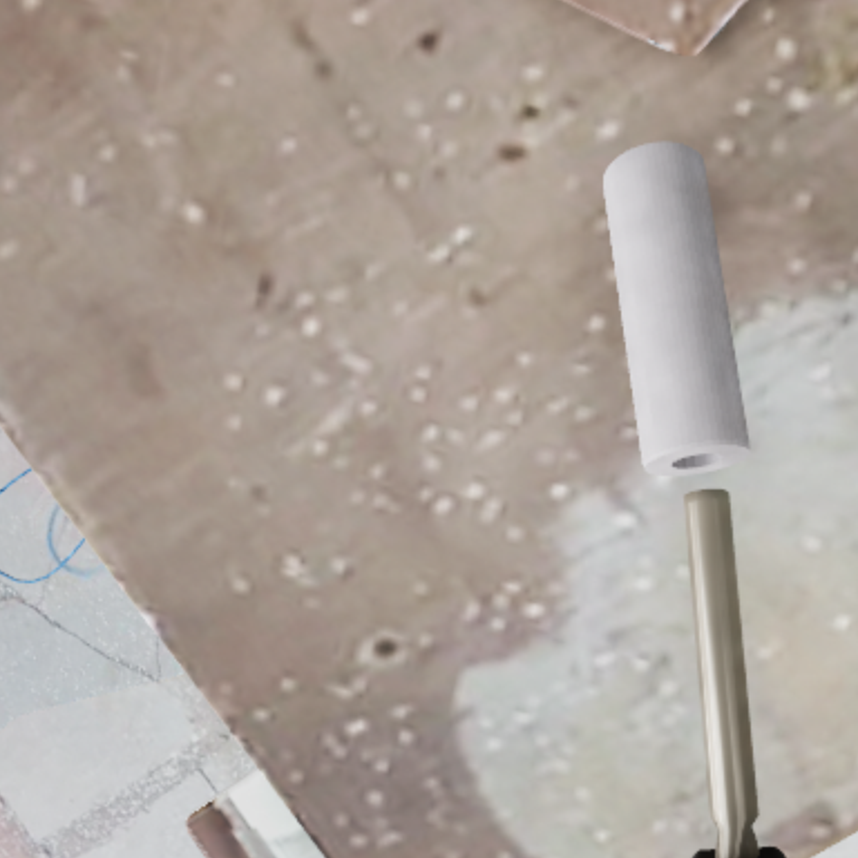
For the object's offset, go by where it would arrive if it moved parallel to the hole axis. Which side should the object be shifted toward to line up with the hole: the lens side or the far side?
the far side

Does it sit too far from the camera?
No.

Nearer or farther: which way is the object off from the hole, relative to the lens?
Nearer

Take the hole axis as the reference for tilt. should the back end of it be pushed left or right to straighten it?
right

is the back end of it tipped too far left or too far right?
left

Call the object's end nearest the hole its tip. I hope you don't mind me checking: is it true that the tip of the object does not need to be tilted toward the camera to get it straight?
No

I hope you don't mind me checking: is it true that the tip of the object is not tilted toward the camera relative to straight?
Yes
